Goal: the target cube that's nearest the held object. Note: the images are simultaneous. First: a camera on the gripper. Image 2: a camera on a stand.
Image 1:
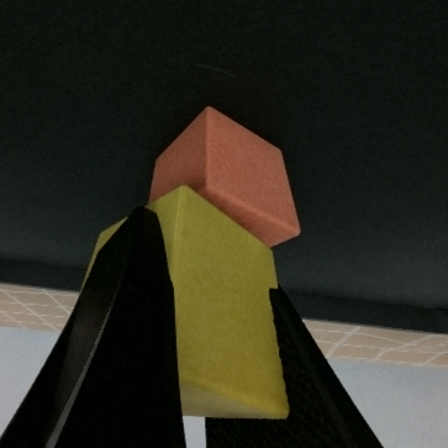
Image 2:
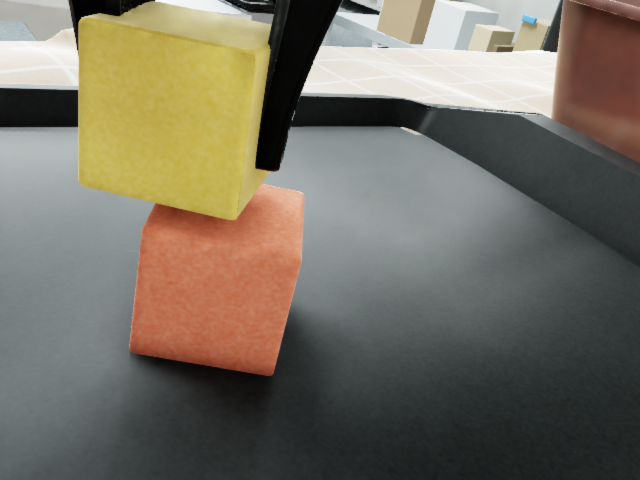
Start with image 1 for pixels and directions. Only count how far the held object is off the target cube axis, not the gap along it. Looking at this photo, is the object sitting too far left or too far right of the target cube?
It's sitting too far left.
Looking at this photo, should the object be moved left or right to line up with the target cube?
It should be moved right.
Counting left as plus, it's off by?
9.7 mm
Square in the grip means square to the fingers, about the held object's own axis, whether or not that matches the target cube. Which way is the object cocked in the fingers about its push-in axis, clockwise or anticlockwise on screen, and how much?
clockwise, 9°
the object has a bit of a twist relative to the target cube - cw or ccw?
cw
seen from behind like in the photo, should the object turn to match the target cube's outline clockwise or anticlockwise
anticlockwise
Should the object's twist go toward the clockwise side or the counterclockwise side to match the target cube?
counterclockwise
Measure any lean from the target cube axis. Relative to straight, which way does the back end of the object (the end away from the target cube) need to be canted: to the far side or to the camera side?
Far side
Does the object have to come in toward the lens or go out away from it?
out
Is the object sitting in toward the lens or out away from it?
in
